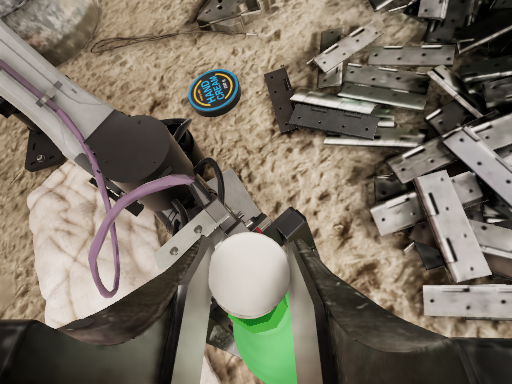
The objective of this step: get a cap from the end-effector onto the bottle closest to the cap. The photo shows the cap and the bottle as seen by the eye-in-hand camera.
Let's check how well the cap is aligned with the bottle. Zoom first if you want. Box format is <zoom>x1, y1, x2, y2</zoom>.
<zoom>180, 200, 350, 370</zoom>
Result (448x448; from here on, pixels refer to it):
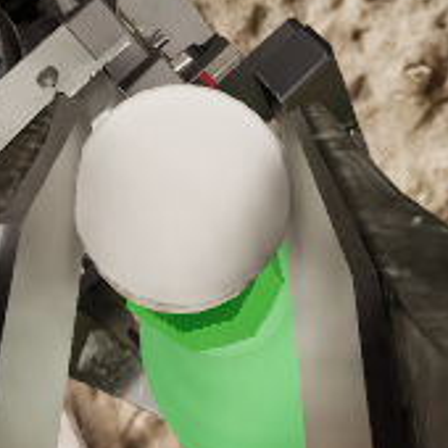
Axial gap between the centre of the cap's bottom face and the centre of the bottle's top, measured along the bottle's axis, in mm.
8.1 mm
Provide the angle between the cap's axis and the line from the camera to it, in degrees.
9°
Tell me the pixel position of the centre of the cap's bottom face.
(179, 207)
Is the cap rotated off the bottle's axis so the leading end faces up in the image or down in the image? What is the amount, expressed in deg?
up, 4°
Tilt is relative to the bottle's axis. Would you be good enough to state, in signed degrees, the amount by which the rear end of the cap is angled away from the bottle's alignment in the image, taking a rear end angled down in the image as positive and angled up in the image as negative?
+4°
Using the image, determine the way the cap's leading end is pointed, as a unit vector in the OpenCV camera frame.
[-0.04, 0.37, 0.93]
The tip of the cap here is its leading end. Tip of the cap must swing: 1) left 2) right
2
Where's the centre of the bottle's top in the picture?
(193, 259)
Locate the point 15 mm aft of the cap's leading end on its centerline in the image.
(182, 190)
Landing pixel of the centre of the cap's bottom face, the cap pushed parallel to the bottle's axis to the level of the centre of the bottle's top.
(192, 219)
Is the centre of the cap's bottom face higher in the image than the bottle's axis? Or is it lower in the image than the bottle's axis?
higher
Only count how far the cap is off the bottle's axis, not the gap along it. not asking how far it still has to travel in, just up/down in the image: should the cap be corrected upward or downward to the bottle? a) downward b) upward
a
